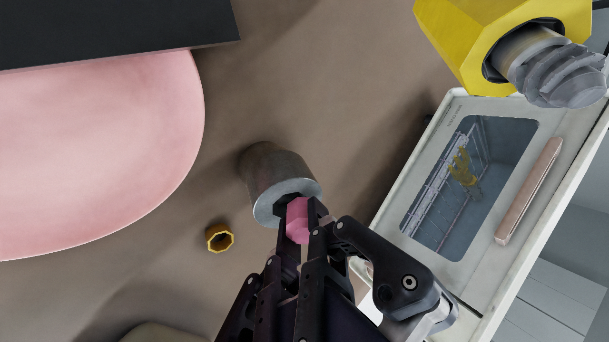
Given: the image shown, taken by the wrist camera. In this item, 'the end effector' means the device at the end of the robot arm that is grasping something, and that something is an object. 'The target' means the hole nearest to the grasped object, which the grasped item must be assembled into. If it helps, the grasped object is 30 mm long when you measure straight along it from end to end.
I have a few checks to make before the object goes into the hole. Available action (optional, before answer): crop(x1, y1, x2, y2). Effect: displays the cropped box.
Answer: crop(230, 150, 330, 250)
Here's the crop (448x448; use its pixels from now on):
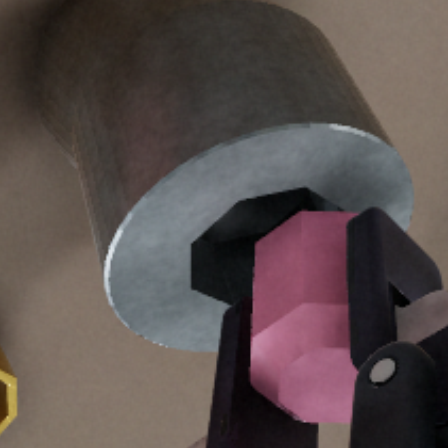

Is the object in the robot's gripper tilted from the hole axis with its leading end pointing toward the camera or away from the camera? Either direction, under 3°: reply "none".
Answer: Away

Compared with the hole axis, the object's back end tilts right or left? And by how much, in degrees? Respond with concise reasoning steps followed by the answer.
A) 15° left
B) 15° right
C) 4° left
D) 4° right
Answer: Leading end at (325, 267)
30 mm back along its center line: (332, 386)
If it were straight, that would be at (385, 396)
The difference has a component of 44.9 px left
At about 5.85 px/mm, that's 44.9 / 5.85 = 7.7 mm
Its back end leans asin(7.7 / 30) = 15° that way, so its leading end points right
Final answer: A

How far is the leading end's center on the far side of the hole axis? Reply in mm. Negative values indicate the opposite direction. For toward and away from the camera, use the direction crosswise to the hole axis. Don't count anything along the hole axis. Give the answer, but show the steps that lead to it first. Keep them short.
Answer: Leading end at (325, 267), hole at (268, 249)
Gap along the axis ≈ 7.3 mm
Pushed straight in, it lands at (312, 240)
Its miss has a component of 10.1 px away from the camera
Scale that way ≈ 3.05 px/mm
Offset = 10.1 / 3.05 = 3.3 mm
Final answer: +3.3

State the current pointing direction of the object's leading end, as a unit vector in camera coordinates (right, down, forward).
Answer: [-0.05, -0.51, 0.86]
